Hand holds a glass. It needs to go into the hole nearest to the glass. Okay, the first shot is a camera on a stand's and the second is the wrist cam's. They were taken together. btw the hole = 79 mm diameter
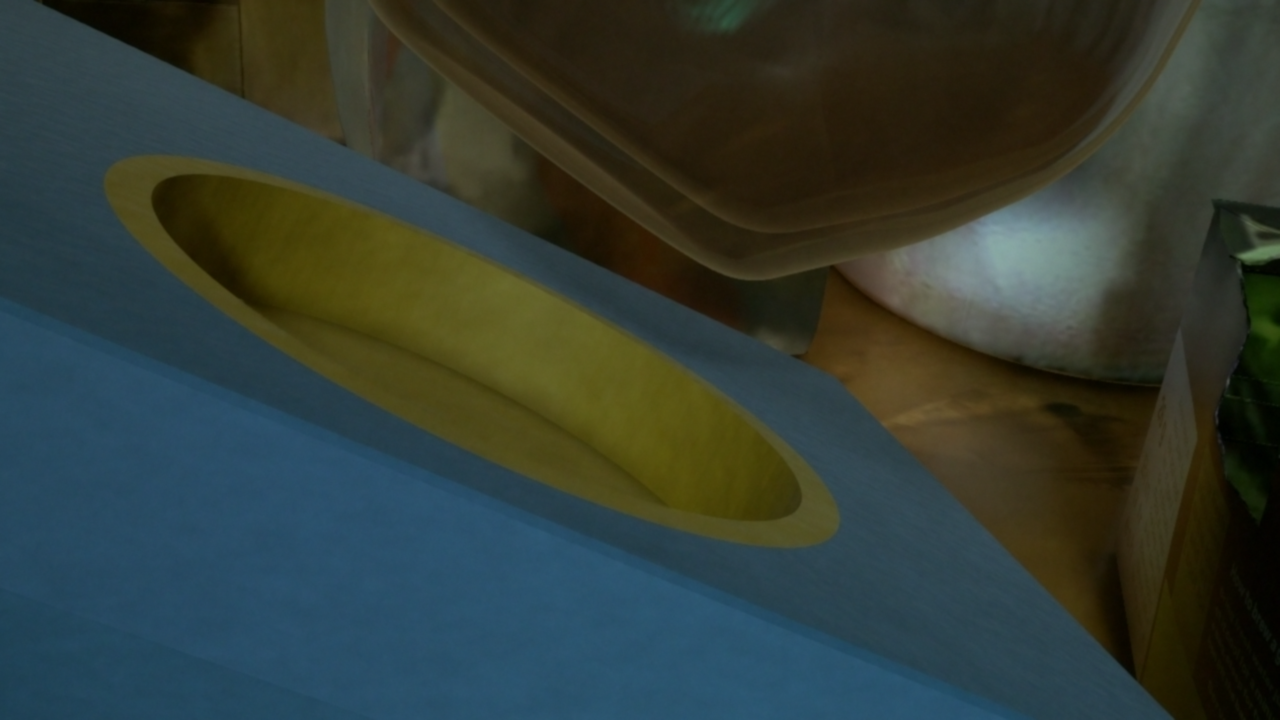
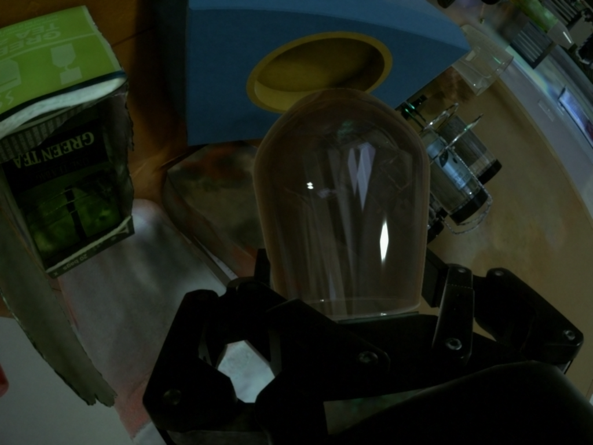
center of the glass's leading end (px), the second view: (335, 111)
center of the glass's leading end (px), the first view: (555, 147)
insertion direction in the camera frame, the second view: [-0.20, -0.97, 0.09]
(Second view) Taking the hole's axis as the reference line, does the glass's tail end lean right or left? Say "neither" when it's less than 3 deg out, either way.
left
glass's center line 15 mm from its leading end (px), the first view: (637, 35)
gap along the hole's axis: 22 mm
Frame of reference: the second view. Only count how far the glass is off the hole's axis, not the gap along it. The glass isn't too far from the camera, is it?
Yes, it is.
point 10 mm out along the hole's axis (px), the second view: (324, 94)
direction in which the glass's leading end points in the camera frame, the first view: [-0.60, 0.79, 0.14]
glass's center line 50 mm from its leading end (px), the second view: (343, 195)
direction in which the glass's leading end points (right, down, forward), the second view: [-0.04, -0.99, 0.15]
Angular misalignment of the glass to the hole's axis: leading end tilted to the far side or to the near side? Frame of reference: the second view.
far side
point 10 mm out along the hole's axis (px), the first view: (532, 256)
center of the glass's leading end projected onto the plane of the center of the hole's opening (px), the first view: (468, 324)
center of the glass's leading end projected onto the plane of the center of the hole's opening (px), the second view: (326, 79)
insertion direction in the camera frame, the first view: [-0.45, 0.87, 0.19]
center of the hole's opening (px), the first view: (493, 334)
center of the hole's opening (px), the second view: (320, 80)
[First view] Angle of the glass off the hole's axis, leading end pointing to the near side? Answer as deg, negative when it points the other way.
1
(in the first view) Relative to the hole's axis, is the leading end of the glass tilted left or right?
left
